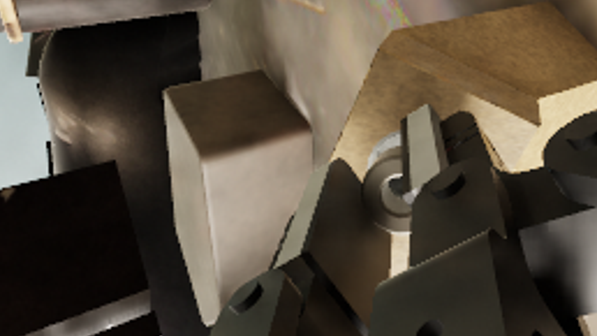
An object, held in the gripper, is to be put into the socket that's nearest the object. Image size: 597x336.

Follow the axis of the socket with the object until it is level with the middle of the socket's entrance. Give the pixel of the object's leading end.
(409, 170)

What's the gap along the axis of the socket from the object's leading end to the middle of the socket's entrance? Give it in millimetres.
4.9 mm

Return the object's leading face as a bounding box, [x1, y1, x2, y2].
[369, 144, 443, 217]

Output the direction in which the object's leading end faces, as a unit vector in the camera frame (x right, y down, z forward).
[0.16, -0.09, 0.98]

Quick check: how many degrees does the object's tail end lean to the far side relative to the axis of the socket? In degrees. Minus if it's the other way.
-14

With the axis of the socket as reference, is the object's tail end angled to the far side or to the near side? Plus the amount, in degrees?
14° to the near side

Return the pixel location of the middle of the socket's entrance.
(416, 175)

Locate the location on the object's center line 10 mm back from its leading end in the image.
(400, 195)

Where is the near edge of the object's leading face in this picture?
(418, 146)

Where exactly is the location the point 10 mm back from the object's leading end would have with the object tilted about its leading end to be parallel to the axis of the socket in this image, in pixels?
(397, 205)

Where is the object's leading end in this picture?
(406, 181)

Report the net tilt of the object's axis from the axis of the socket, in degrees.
14
